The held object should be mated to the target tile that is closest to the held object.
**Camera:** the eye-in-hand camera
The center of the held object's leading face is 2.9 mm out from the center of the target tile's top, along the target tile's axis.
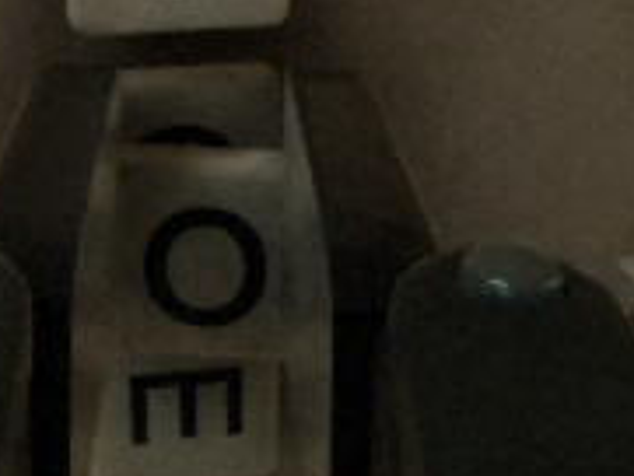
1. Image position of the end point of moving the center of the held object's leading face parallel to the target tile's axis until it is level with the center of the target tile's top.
[200, 225]

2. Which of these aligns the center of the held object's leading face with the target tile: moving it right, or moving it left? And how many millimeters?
Left, 0.7 mm

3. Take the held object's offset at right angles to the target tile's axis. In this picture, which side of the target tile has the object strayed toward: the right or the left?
It has strayed toward the right.

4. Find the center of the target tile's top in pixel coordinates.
[181, 178]

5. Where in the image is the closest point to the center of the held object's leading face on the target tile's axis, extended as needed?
[185, 193]

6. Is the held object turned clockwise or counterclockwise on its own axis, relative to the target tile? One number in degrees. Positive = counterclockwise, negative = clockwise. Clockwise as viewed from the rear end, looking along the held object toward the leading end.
-3

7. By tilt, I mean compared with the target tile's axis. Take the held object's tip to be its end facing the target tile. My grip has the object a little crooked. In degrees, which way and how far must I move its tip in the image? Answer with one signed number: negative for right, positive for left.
9°

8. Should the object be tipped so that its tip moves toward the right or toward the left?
Its tip should move toward the left.

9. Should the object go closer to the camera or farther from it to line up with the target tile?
Closer

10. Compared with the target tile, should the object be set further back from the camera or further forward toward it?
Further forward

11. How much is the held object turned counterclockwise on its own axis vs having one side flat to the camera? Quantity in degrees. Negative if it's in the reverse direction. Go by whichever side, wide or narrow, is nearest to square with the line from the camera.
3

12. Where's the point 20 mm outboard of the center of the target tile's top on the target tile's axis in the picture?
[209, 300]

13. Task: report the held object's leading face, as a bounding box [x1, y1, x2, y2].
[100, 139, 314, 338]

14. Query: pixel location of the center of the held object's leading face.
[204, 240]

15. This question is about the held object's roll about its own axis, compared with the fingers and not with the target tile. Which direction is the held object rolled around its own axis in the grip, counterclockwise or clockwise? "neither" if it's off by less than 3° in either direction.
neither
